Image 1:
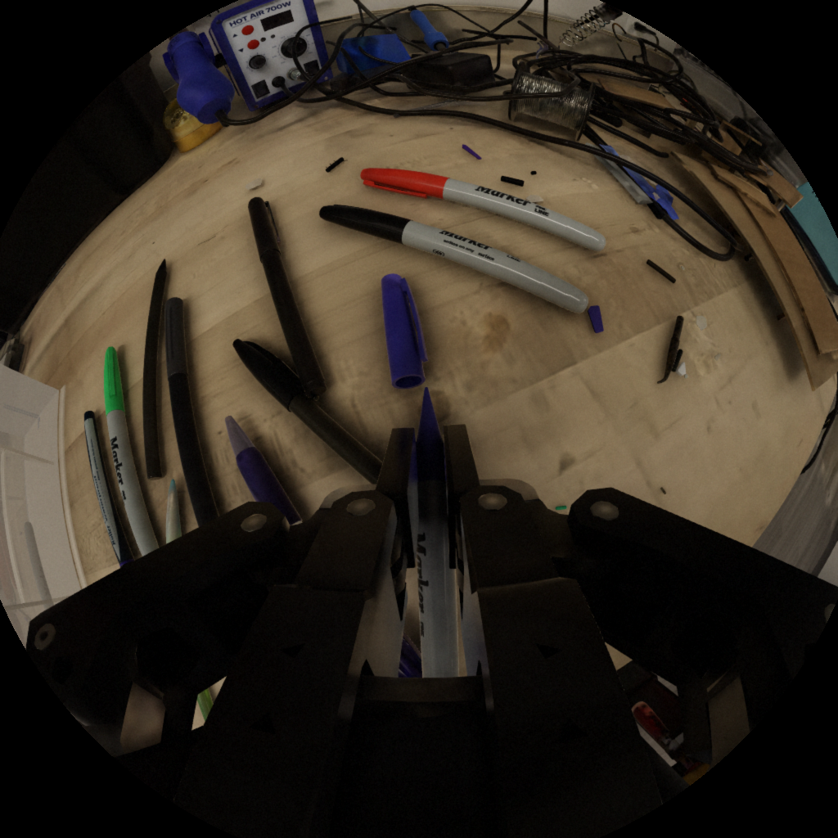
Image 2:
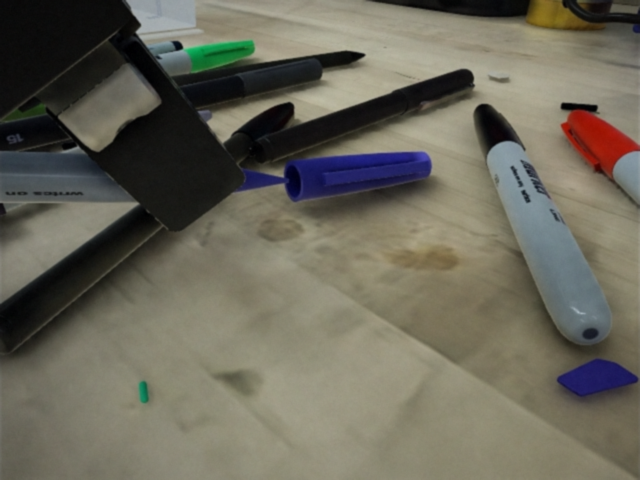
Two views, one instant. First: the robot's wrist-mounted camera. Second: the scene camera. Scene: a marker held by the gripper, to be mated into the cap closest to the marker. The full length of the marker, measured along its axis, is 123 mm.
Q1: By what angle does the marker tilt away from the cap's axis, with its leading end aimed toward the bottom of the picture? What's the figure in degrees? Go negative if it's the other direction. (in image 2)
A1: +7.2
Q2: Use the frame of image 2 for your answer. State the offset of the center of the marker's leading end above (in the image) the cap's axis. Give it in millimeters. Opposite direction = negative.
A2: +0.4
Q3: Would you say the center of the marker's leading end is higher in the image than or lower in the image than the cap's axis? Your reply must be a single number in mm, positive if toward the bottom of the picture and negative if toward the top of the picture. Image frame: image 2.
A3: -0.4
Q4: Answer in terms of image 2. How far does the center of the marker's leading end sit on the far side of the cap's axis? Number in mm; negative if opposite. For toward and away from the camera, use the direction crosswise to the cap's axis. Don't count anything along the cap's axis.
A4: -6.4
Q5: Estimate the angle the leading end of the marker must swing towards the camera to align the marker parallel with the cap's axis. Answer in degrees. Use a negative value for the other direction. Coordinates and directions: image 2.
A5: -4.0
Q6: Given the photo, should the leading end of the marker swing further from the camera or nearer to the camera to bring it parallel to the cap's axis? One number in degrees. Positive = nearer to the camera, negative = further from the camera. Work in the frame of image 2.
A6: -4.0
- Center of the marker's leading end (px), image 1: (426, 387)
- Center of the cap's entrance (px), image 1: (408, 382)
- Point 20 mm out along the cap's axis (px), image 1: (418, 437)
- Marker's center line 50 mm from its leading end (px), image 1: (434, 543)
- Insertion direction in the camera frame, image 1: [-0.16, -0.94, 0.30]
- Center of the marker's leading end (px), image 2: (288, 180)
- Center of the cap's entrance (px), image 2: (293, 181)
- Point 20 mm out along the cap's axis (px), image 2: (226, 189)
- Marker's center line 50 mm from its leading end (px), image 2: (82, 178)
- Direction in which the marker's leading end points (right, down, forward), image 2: [0.90, -0.04, 0.43]
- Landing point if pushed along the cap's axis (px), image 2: (303, 178)
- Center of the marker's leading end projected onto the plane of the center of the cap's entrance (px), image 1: (423, 375)
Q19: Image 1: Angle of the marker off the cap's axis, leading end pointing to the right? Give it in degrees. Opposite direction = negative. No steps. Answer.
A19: +6.7
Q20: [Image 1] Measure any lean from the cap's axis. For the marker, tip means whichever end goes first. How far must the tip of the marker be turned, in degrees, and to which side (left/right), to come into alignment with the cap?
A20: 6.7 degrees, left
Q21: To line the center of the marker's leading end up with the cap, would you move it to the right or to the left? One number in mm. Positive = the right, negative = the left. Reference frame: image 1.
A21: -5.6
